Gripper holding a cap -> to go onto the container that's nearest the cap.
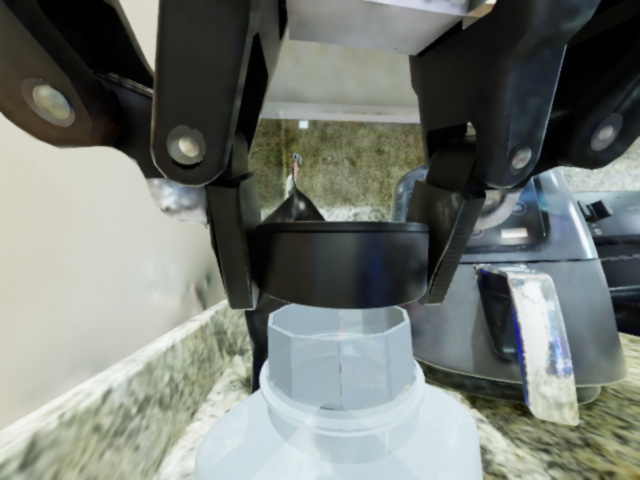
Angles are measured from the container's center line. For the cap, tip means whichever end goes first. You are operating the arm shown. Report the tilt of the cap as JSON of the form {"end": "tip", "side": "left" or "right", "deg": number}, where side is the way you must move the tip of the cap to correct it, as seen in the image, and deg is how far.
{"end": "tip", "side": "right", "deg": 3}
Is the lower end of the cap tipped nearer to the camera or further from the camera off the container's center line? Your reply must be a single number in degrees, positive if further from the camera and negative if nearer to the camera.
6
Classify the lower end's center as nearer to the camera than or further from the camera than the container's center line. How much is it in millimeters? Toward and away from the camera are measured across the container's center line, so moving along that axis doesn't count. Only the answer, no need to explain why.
3.7 mm nearer
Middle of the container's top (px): (336, 311)
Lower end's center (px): (337, 280)
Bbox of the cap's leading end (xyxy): [256, 266, 426, 310]
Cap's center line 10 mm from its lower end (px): (337, 251)
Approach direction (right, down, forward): [0.04, 1.00, -0.08]
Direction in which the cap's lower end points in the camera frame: [0.00, 1.00, 0.03]
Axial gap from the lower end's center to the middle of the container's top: 11.9 mm
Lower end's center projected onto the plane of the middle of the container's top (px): (339, 314)
